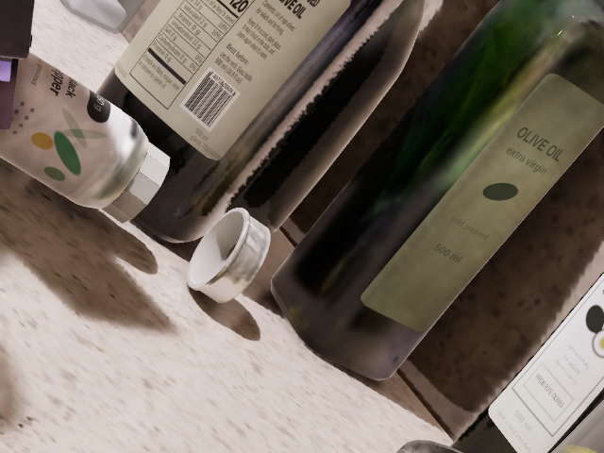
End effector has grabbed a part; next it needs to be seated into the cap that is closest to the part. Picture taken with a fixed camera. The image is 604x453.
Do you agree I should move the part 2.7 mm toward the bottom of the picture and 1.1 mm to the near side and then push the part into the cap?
Yes. It's already straight, so go ahead.
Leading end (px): (143, 188)
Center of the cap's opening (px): (216, 247)
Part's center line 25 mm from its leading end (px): (98, 156)
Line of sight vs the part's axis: 72 degrees
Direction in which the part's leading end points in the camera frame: [0.75, 0.55, 0.37]
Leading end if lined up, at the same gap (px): (140, 193)
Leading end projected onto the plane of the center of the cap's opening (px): (219, 242)
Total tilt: 1 degree
